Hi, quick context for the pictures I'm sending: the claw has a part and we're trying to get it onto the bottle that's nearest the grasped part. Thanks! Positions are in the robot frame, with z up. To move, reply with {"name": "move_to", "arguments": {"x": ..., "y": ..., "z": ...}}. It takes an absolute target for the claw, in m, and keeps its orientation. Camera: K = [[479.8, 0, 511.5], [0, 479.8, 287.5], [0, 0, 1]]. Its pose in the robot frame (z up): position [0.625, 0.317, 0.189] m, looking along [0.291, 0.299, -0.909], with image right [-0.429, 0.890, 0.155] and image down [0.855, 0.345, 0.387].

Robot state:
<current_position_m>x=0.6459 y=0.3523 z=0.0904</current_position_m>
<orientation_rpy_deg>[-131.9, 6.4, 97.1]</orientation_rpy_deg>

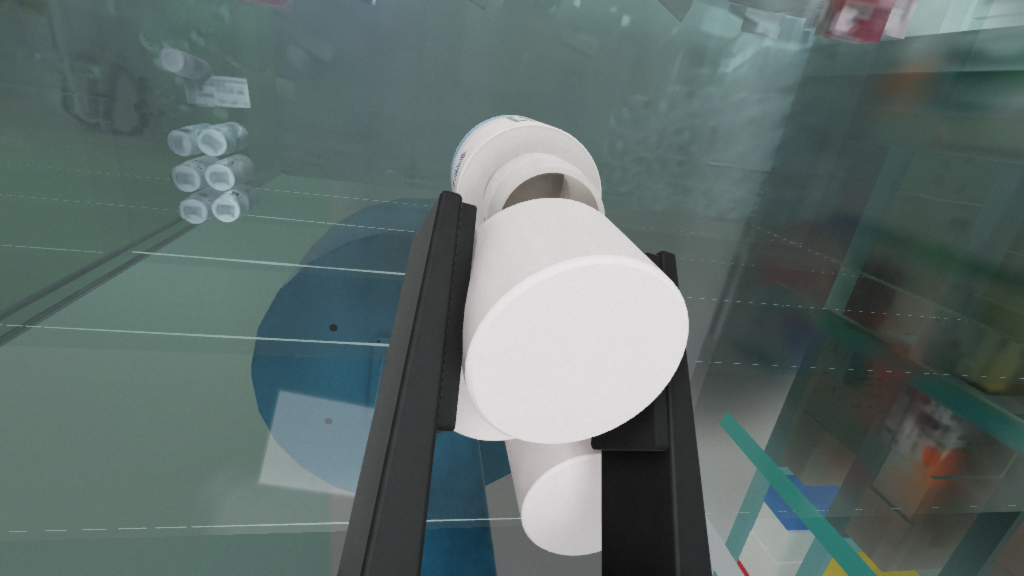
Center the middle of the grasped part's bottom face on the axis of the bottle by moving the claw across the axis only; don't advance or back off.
{"name": "move_to", "arguments": {"x": 0.6343, "y": 0.3512, "z": 0.0904}}
